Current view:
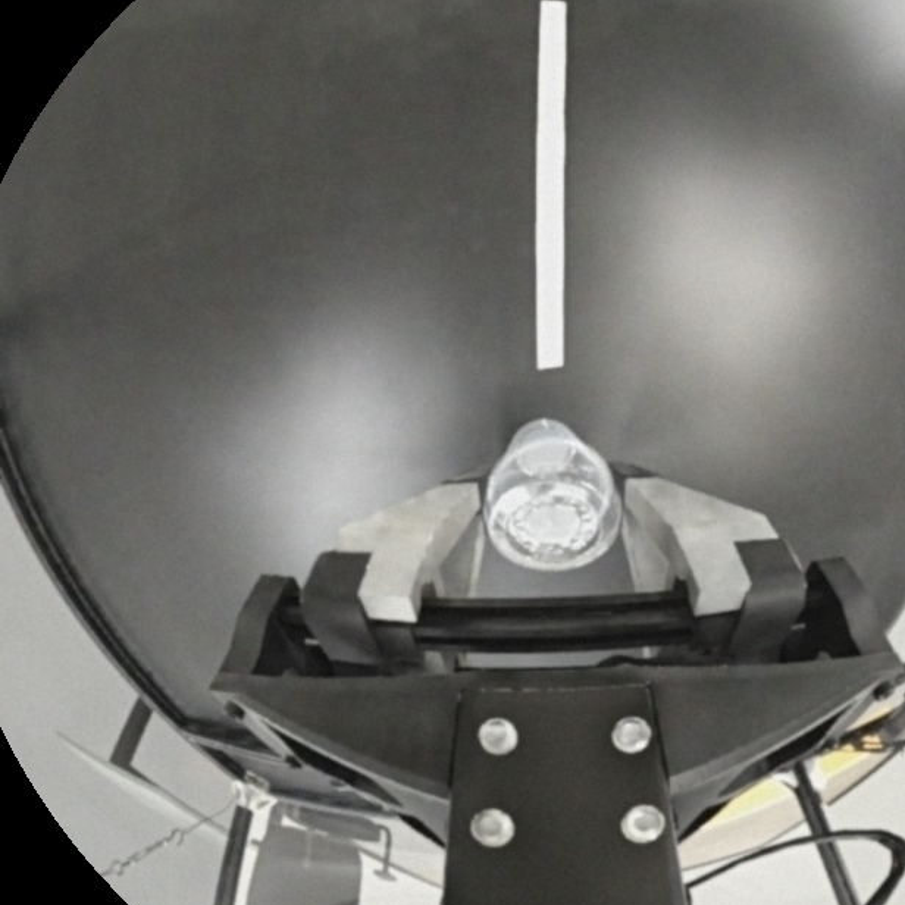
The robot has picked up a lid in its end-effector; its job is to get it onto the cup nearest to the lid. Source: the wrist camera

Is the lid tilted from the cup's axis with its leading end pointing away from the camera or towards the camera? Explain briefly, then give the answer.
Leading end at (552, 514)
10 mm back along its center line: (553, 535)
If it were straight, that would be at (555, 532)
The difference has a component of 3.2 px away from the camera
At about 2.42 px/mm, that's 3.2 / 2.42 = 1.3 mm
Its tail end leans asin(1.3 / 10) = 7° that way, so its leading end points towards the camera
Answer: Towards
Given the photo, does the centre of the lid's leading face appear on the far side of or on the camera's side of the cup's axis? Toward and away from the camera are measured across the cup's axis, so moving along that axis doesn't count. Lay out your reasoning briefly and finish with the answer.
Leading end at (552, 514), cup at (550, 495)
Gap along the axis ≈ 4.5 mm
Pushed straight on, it lands at (551, 507)
Its miss has a component of 11.5 px away from the camera
Scale that way ≈ 2.39 px/mm
Offset = 11.5 / 2.39 = 4.8 mm
Answer: Far side
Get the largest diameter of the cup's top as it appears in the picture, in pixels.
127
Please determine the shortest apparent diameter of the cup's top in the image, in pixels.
106
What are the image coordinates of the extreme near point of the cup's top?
(542, 438)
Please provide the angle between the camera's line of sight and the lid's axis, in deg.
44
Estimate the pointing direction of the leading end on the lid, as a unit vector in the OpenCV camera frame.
[-0.04, -0.58, 0.81]
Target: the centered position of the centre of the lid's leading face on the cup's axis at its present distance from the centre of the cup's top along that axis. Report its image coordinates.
(551, 502)
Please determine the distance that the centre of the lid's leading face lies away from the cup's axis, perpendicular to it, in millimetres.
4.8
